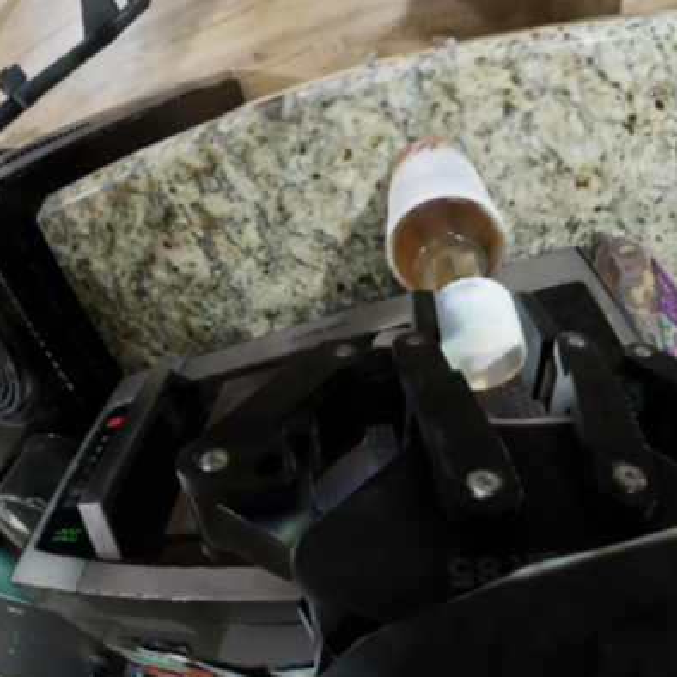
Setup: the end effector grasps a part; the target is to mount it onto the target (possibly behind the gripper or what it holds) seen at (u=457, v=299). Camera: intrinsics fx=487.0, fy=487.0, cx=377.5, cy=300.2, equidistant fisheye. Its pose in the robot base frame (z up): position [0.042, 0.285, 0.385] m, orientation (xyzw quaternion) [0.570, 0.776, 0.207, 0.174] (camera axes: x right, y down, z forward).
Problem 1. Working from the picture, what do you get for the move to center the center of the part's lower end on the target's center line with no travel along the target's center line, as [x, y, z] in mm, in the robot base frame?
[16.2, 5.4, 0.0]
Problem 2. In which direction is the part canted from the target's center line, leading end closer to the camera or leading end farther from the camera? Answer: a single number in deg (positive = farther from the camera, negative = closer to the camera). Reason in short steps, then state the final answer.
If it were straight, the part would be seen about 34° from end-on
It's seen about 42° from end-on
Its back end leans 42 - 34 = 8° farther from the camera, so its leading end points closer to the camera
Answer: -8
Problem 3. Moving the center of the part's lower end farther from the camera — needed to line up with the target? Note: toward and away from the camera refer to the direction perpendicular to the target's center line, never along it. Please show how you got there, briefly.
Leading end at (471, 311), target at (457, 299)
Gap along the axis ≈ 36.9 mm
Pushed straight on, it lands at (459, 263)
Its miss has a component of 33.9 px closer to the camera
Scale that way ≈ 2.05 px/mm
Offset = 33.9 / 2.05 = 16.5 mm
Answer: Yes
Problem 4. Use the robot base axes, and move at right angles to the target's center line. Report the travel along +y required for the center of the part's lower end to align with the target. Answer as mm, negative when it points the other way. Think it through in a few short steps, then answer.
Move right ≈ -4.2 mm, along [-0.54, 0.84, 0.00]
Move farther from the camera ≈ 16.5 mm, along [0.84, 0.54, 0.00]
y: -4.2 × 0.84 + 16.5 × 0.54 = 5.4 mm
Answer: 5.4
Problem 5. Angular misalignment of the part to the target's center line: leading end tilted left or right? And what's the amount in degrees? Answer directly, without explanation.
2 degrees right
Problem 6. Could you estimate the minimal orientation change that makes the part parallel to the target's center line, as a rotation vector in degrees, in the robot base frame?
[2, -8, 0]
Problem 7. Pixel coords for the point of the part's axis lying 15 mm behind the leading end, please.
(476, 342)
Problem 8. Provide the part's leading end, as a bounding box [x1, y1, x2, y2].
[428, 277, 513, 342]
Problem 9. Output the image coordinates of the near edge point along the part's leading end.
(464, 278)
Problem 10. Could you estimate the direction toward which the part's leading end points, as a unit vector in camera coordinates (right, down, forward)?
[0.04, -0.64, 0.77]
